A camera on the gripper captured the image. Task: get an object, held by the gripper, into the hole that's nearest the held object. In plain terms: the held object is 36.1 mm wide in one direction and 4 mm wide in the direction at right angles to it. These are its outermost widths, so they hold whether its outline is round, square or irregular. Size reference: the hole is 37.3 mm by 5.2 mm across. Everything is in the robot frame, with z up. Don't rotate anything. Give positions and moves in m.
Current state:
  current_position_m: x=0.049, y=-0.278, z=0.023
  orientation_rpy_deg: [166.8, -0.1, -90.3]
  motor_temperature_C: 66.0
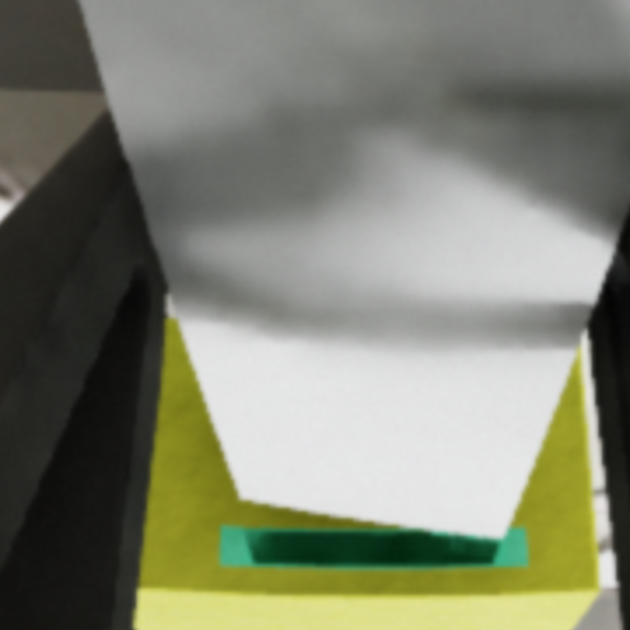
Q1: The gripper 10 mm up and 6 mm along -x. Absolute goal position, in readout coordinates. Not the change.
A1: x=0.043, y=-0.278, z=0.033
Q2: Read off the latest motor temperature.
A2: 66.0 C
